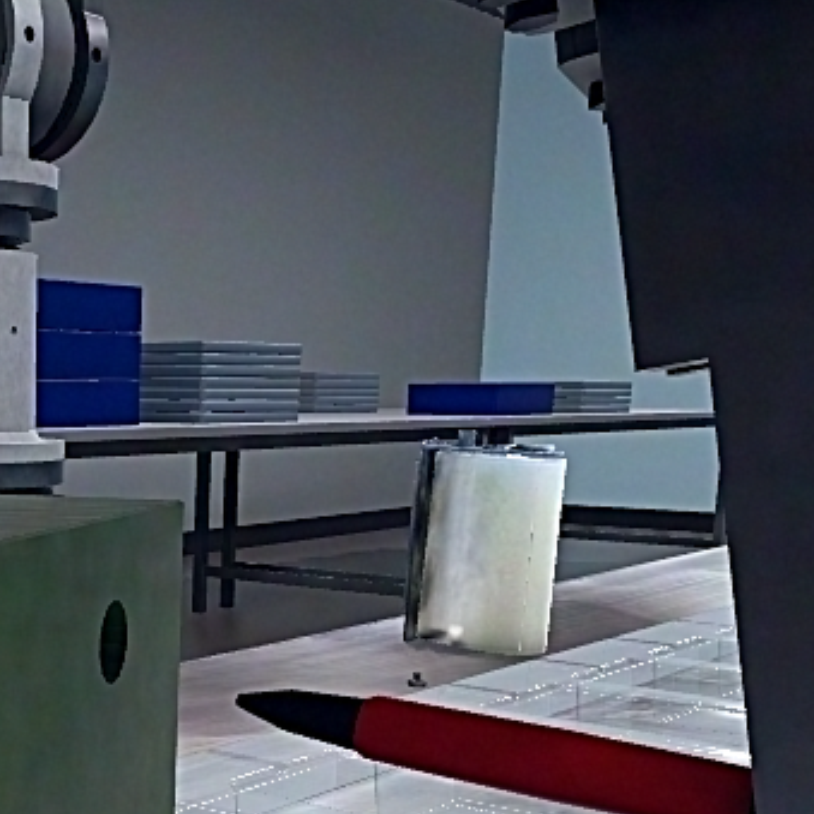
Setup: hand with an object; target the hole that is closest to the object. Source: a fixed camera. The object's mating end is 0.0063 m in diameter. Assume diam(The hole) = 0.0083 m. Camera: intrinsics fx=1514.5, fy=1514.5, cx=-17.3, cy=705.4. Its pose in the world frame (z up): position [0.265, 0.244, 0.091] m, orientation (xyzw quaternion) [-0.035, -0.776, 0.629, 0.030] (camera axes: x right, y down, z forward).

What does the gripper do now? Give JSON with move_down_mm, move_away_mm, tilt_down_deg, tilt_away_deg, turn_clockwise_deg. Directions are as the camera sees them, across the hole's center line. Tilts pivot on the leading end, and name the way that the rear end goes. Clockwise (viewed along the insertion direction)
{"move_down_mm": -4.6, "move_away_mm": 0.9, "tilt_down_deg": -6, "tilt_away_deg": 6, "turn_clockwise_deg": 0}
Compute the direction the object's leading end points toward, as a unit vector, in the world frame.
[0.81, -0.59, 0.09]
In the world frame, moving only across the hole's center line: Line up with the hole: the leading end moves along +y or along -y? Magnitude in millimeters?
1.6 mm -y
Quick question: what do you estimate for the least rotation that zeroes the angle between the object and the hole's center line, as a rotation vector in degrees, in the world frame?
[3, 4, 7]
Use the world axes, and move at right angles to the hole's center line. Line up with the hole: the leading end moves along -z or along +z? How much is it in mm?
4.3 mm +z
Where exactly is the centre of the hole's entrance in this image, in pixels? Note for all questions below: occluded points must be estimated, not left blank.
[113, 642]
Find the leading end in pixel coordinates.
[238, 699]
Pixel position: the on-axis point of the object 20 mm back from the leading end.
[451, 743]
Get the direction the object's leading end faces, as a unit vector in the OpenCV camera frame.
[-0.86, -0.19, 0.48]
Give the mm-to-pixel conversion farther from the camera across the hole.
3.3
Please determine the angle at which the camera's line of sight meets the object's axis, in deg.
71
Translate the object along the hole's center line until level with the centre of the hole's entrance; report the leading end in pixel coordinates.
[106, 688]
